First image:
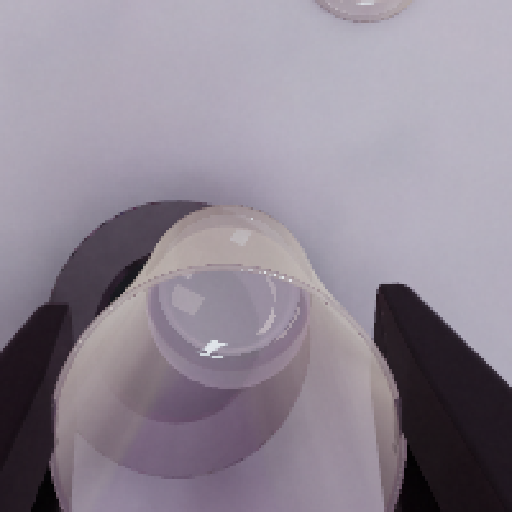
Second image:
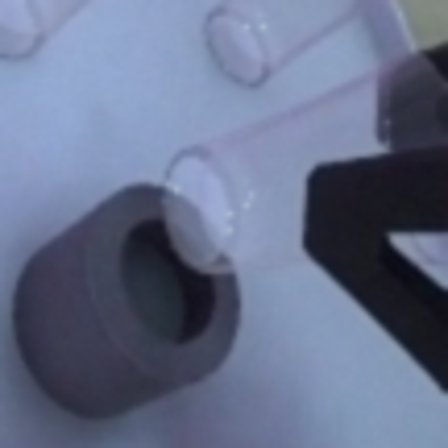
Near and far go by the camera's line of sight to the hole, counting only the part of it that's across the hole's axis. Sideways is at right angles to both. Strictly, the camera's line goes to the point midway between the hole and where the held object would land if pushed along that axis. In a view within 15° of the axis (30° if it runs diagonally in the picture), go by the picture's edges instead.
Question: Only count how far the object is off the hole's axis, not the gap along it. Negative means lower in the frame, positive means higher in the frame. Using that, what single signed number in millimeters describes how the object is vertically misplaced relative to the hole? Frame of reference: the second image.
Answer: +8.3 mm

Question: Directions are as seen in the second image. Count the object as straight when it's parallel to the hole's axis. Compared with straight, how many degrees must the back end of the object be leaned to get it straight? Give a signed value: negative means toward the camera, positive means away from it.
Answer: -2.7°

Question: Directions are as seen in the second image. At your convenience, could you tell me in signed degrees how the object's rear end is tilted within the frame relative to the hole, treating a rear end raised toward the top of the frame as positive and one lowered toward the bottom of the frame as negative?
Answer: -16.2°

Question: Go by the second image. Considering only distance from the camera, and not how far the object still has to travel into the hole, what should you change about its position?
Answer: Move it closer to the camera

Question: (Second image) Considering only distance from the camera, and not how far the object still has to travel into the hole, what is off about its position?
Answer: It is too far from the camera

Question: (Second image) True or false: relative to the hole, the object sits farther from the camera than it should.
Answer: True
